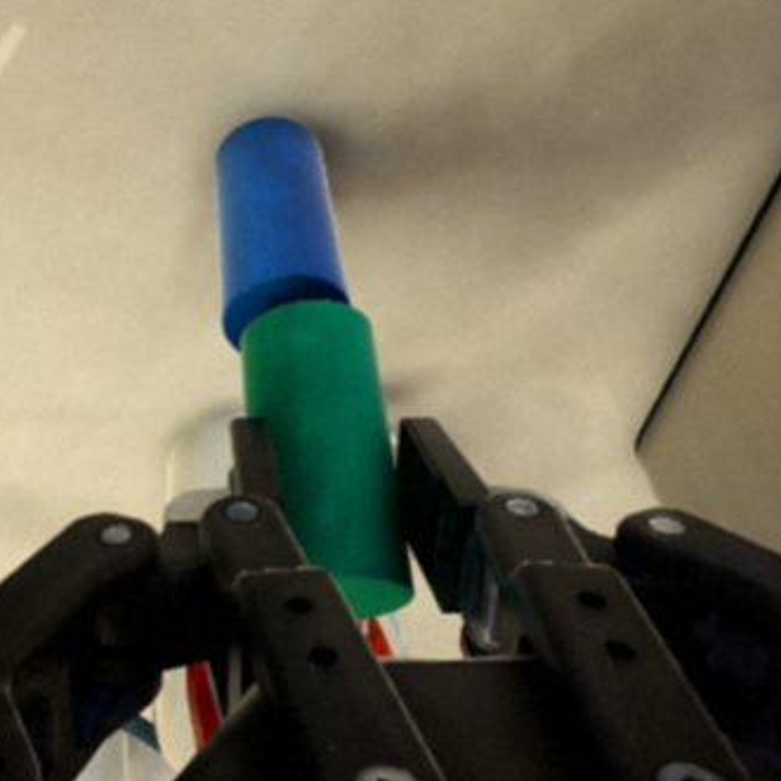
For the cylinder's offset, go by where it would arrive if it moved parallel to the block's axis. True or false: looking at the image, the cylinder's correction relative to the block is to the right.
False
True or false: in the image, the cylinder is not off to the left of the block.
True
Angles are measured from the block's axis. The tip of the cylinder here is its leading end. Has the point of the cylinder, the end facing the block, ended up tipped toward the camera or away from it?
Toward the camera
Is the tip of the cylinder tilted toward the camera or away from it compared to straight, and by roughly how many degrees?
Toward the camera, 10°
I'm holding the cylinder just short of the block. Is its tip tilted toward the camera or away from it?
Toward the camera.
